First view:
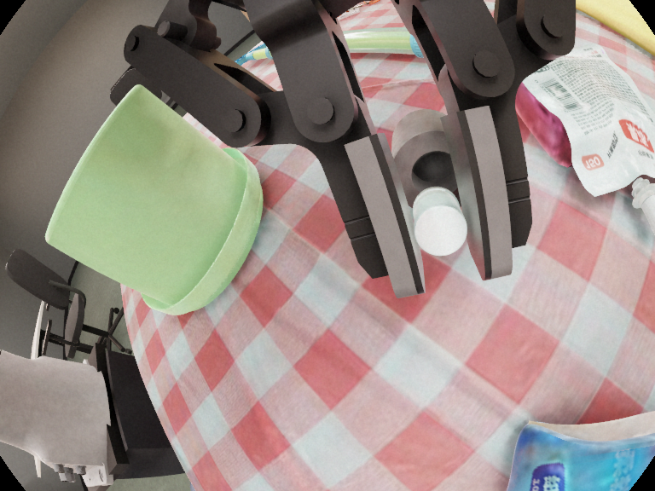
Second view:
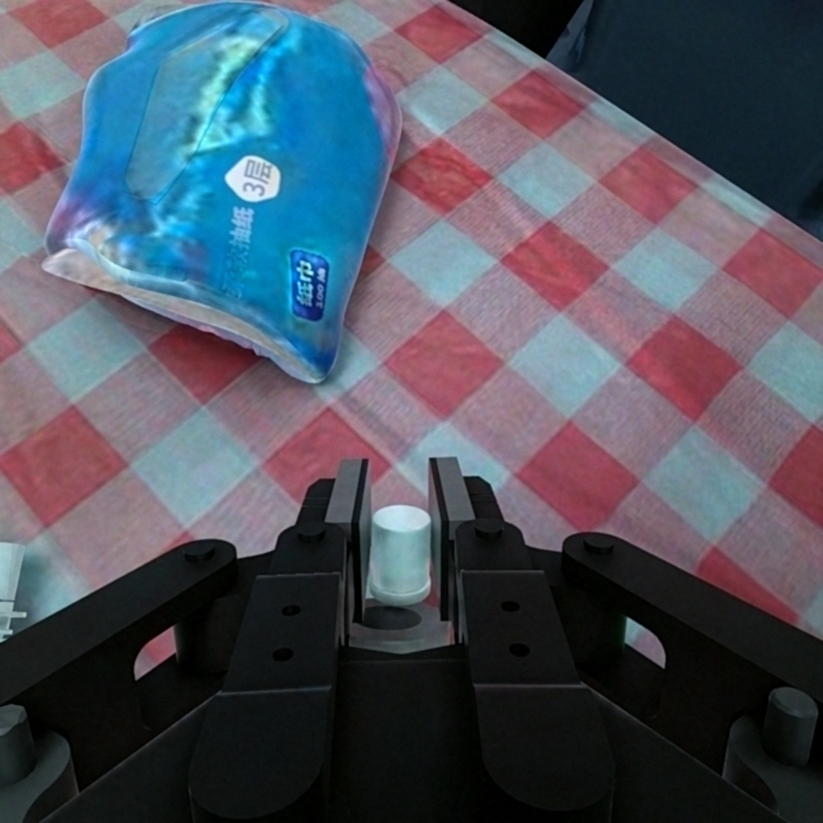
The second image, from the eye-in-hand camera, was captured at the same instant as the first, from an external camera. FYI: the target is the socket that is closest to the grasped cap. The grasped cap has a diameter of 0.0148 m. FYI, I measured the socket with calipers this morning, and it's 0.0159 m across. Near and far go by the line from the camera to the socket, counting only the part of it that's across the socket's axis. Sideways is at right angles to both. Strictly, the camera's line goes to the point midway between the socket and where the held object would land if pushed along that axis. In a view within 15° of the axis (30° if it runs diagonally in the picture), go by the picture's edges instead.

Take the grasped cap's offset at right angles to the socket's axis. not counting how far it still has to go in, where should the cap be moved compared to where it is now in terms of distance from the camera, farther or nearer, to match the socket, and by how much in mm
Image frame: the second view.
nearer, 9 mm
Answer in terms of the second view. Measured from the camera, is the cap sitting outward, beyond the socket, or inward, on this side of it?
Outward
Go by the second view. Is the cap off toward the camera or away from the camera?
away from the camera
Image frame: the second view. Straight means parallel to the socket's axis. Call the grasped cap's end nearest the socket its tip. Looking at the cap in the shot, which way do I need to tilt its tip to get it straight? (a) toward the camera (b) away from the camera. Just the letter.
a
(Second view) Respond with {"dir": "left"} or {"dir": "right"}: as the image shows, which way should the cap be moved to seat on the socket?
{"dir": "left"}
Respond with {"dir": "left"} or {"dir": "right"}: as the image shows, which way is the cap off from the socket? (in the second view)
{"dir": "right"}
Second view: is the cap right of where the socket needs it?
yes
